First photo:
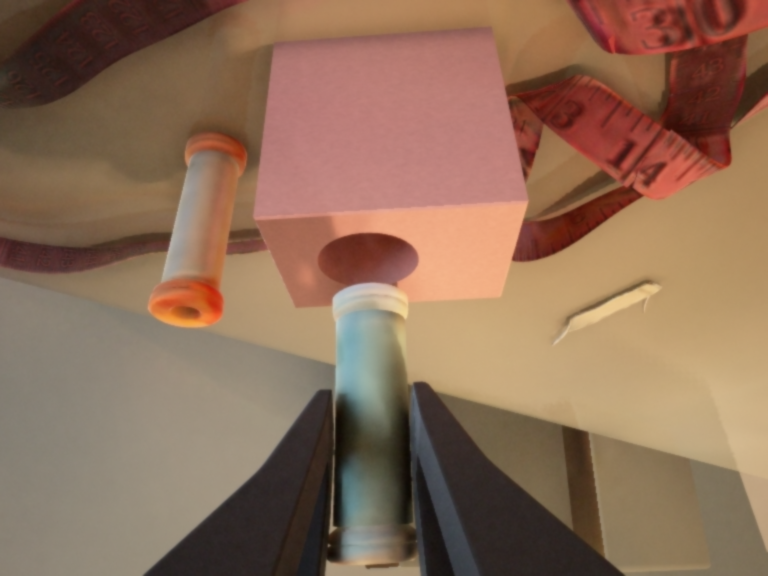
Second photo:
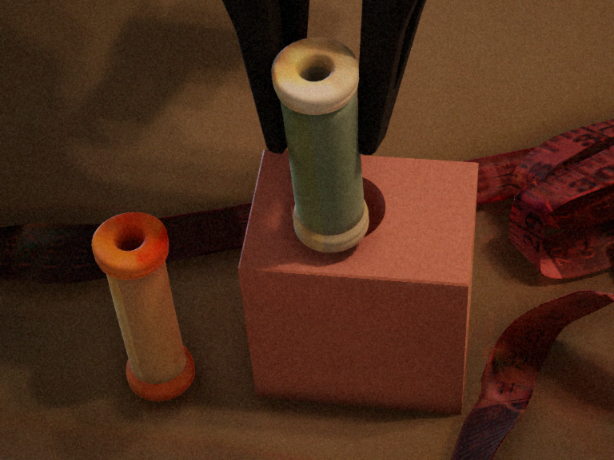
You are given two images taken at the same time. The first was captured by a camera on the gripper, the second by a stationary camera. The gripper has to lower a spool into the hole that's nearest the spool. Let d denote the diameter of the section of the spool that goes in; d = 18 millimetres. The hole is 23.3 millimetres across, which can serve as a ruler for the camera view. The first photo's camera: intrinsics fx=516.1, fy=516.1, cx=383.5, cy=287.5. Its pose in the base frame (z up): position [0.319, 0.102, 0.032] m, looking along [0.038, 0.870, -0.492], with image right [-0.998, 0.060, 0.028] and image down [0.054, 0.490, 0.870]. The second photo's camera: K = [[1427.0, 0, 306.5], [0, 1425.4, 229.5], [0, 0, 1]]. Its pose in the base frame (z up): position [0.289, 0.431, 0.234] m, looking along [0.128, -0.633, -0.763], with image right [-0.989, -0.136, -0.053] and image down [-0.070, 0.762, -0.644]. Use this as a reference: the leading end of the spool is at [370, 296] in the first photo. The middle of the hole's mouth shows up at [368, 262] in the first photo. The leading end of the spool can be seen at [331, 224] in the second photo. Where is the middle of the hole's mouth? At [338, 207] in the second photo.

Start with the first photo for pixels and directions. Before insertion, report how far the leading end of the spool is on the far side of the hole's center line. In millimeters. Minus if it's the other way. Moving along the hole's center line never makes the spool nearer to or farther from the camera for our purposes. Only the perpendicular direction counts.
9.0
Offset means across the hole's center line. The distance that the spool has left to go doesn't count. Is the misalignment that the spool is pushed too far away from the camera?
Yes
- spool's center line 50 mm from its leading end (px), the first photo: [373, 523]
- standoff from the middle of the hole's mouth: 4.1 mm
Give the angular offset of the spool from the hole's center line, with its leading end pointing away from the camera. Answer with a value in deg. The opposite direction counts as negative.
-5
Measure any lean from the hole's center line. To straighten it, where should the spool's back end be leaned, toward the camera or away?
It should be leaned toward the camera.
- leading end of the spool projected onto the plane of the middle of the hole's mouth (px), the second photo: [332, 235]
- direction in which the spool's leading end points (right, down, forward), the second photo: [0.07, 0.58, 0.81]
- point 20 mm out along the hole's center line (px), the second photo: [335, 152]
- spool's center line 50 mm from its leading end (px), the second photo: [317, 87]
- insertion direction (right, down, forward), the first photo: [-0.03, -0.87, 0.49]
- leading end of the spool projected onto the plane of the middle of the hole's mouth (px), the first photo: [369, 281]
